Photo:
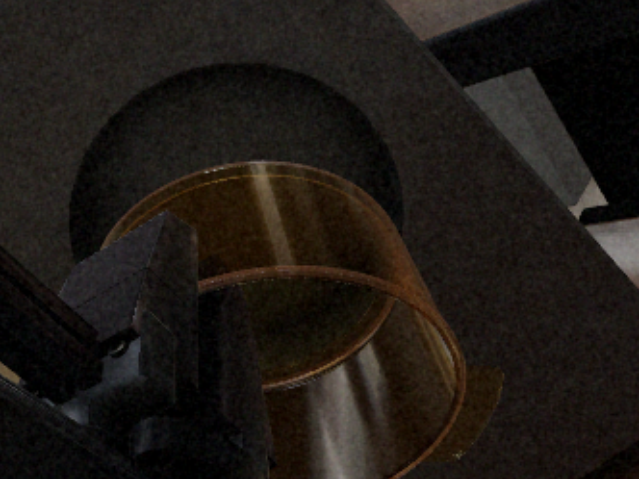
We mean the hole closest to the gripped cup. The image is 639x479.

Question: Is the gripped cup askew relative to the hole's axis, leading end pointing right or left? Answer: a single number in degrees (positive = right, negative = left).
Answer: -1
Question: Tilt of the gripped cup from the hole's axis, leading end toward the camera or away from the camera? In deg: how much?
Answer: 18° toward
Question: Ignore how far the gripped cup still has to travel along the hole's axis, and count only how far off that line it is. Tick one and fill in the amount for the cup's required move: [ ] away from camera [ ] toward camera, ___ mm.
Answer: Toward camera, 10.4 mm
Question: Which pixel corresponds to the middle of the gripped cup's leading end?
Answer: [246, 286]
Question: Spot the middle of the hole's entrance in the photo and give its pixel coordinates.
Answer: [235, 229]
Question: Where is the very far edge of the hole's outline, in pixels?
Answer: [255, 370]
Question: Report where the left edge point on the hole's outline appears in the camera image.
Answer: [72, 253]
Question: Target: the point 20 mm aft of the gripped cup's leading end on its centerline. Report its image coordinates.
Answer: [256, 345]
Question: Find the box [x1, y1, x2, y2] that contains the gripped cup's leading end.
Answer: [90, 159, 402, 387]
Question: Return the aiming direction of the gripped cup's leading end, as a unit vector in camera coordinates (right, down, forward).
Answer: [-0.05, -0.66, 0.75]
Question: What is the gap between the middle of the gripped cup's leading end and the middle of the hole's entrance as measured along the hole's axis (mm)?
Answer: 13.0
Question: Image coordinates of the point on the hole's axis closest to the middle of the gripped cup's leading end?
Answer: [238, 249]
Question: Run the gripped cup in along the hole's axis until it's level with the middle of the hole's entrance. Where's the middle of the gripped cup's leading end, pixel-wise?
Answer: [243, 264]
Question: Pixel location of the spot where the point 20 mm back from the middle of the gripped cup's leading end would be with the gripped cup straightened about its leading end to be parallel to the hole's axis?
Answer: [252, 325]
